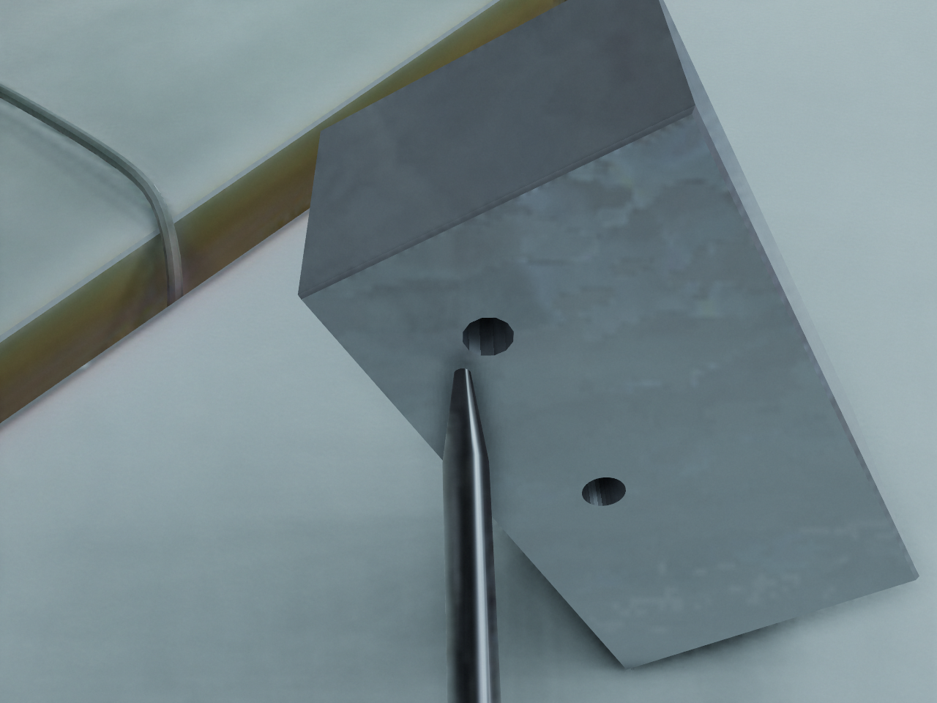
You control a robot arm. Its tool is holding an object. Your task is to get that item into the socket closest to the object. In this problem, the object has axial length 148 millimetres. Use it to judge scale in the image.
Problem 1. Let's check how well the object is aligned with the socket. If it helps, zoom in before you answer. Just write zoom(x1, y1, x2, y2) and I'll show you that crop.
zoom(160, 180, 620, 640)
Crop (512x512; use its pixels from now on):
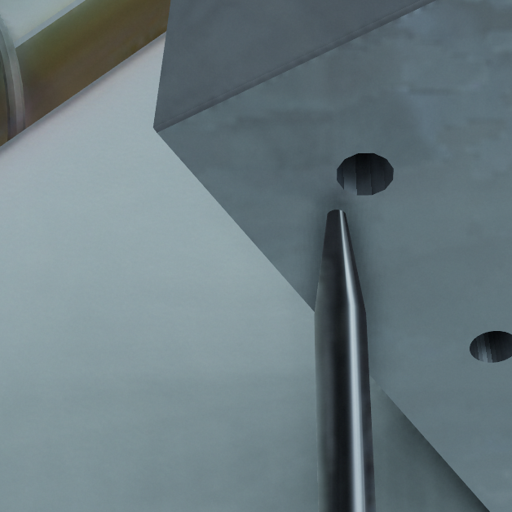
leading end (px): (336, 215)
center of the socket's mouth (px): (365, 174)
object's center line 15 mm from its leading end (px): (341, 354)
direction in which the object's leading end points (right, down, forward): [-0.03, -0.80, 0.59]
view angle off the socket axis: 41.9°
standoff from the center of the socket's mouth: 1.4 mm
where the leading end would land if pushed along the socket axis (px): (336, 205)
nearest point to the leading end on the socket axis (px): (365, 184)
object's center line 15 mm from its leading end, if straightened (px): (340, 335)
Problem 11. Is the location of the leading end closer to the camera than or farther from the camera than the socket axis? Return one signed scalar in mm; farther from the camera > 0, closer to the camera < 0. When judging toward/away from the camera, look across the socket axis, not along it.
+3.8
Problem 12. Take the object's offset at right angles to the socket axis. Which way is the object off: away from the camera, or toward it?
away
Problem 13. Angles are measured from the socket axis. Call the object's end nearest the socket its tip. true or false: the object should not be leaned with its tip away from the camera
false
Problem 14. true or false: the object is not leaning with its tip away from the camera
true
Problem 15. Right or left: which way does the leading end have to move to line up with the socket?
right
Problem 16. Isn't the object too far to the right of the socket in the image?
No
